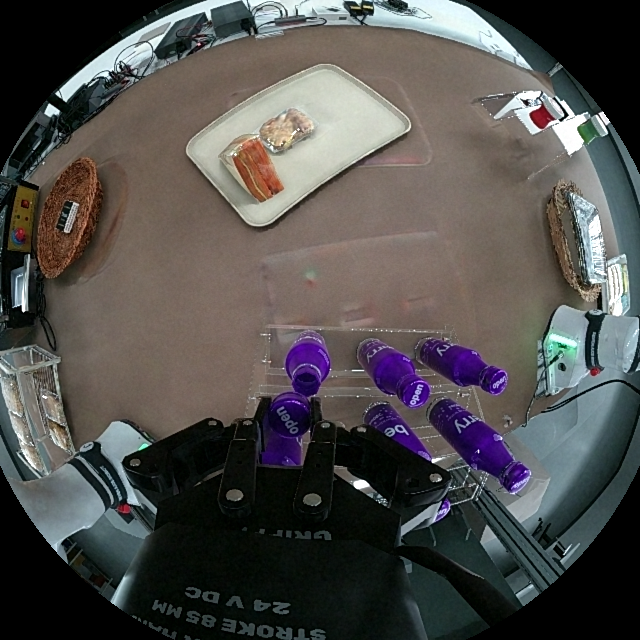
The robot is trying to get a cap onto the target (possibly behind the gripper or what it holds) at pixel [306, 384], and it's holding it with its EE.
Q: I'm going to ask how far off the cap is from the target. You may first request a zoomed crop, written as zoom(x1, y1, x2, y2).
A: zoom(240, 350, 350, 460)
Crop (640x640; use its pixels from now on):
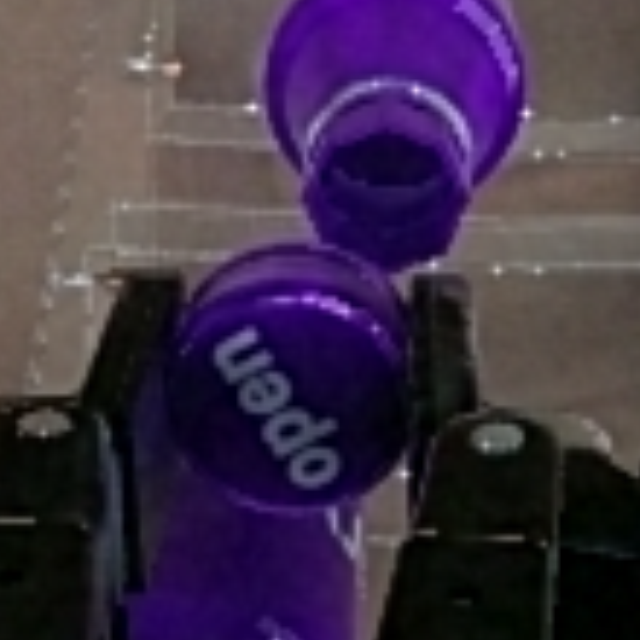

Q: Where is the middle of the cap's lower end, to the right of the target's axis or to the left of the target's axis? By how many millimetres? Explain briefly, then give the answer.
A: Leading end at (298, 355), target at (385, 199)
Gap along the axis ≈ 36.2 mm
Pushed straight on, it lands at (319, 247)
Its miss has a component of 59.0 px to the left
Scale that way ≈ 7.01 px/mm
Offset = 59.0 / 7.01 = 8.4 mm
Answer: Left, 8.4 mm

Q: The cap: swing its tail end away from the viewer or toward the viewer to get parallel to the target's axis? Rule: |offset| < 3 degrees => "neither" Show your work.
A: Leading end at (298, 355)
10 mm back along its center line: (292, 383)
If it were straight, that would be at (291, 393)
The difference has a component of 9.4 px toward the viewer
At about 7.64 px/mm, that's 9.4 / 7.64 = 1.2 mm
Its tail end leans asin(1.2 / 10) = 7° that way, so its leading end points away from the viewer
Answer: Away

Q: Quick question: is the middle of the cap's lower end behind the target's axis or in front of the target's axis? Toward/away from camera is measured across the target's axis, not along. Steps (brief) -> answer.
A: Leading end at (298, 355), target at (385, 199)
Gap along the axis ≈ 36.2 mm
Pushed straight on, it lands at (319, 247)
Its miss has a component of 56.4 px away from the viewer
Scale that way ≈ 6.46 px/mm
Offset = 56.4 / 6.46 = 8.7 mm
Answer: Behind

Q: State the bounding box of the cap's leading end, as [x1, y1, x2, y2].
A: [178, 240, 420, 465]

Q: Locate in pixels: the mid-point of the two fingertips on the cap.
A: (299, 350)

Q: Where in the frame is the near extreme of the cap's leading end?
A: (314, 240)

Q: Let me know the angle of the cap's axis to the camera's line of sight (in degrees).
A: 19 degrees
